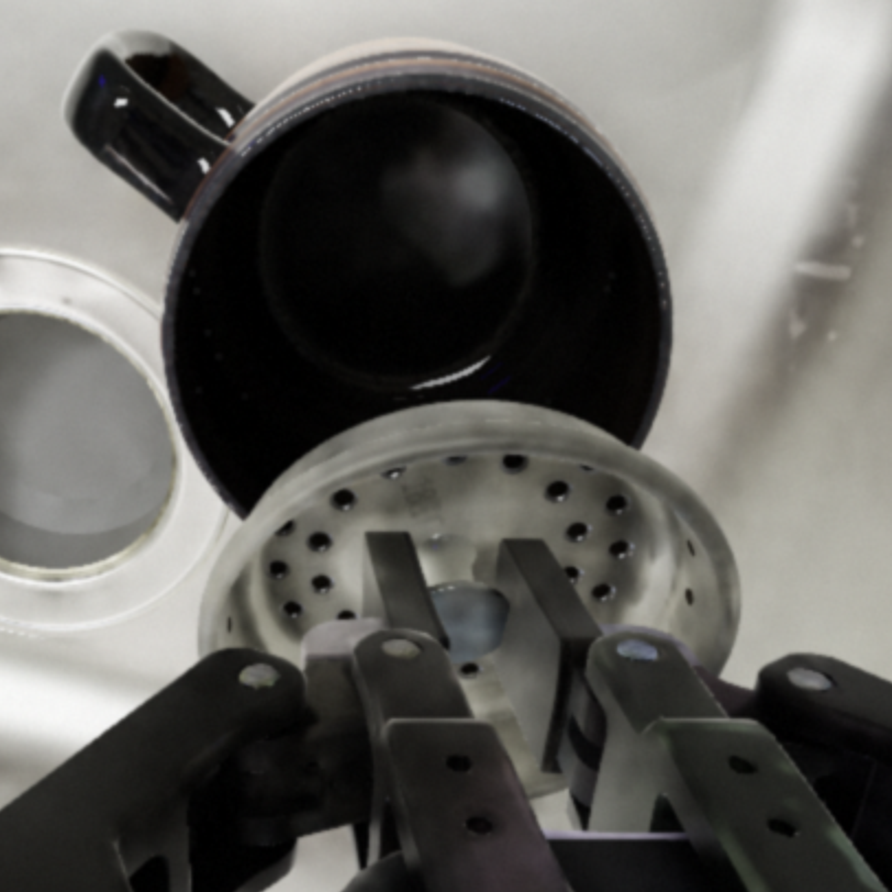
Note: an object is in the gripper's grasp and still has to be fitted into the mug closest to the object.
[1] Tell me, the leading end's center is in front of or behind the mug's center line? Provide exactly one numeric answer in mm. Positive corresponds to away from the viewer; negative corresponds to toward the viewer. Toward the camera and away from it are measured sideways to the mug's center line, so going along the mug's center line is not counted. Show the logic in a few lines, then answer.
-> Leading end at [446, 555], mug at [413, 360]
Gap along the axis ≈ 10.2 mm
Pushed straight in, it lands at [441, 530]
Its miss has a component of 171.7 px away from the viewer
Scale that way ≈ 5.41 px/mm
Offset = 171.7 / 5.41 = 31.7 mm
Answer: 31.7
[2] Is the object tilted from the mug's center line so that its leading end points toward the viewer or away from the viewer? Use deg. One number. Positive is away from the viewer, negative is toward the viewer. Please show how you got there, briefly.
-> If it were straight, the object would be seen about 27° from end-on
It's seen about 43° from end-on
Its rear end leans 43 - 27 = 16° away from the viewer, so its leading end points toward the viewer
Answer: -16
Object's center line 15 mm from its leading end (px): [456, 618]
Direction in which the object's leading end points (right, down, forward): [0.01, -0.68, 0.73]
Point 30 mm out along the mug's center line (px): [424, 421]
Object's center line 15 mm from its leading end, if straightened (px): [453, 598]
